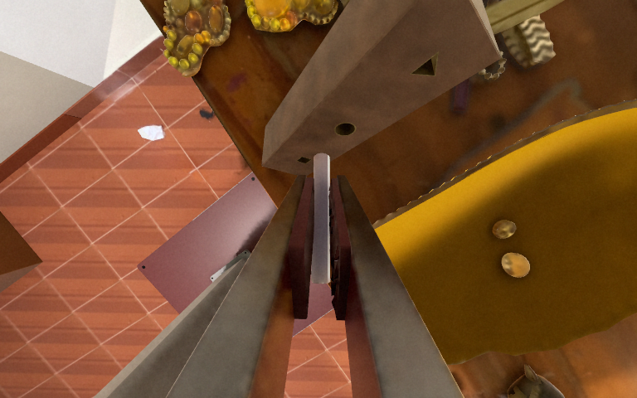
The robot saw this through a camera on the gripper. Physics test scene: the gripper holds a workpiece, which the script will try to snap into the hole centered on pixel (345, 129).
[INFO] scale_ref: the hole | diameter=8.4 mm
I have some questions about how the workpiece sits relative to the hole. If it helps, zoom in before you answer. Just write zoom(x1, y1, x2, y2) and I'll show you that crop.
zoom(230, 100, 370, 240)
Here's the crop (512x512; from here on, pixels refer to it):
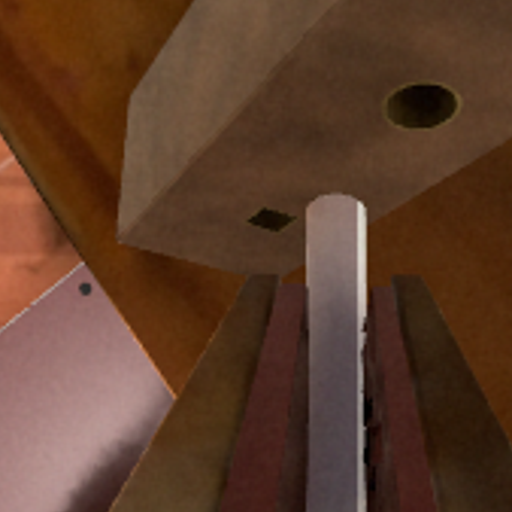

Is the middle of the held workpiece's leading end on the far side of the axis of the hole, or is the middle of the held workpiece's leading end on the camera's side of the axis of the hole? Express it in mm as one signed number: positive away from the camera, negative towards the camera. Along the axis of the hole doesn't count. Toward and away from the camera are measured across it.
7.5

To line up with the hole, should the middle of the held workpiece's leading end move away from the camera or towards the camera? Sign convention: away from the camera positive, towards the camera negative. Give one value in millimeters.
-7.5

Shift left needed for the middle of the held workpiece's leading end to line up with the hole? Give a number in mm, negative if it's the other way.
-10.5

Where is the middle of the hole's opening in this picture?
[421, 107]

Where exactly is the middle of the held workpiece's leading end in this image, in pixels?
[336, 206]

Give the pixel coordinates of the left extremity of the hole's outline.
[384, 109]

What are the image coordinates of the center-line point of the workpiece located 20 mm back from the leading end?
[334, 360]

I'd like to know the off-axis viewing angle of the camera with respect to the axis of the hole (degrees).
54.4

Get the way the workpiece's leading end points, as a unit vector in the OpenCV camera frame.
[0.01, -0.96, 0.27]

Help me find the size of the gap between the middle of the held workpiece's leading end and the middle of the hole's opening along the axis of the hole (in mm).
8.4

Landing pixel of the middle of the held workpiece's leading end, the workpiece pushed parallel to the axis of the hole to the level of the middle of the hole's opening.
[336, 147]
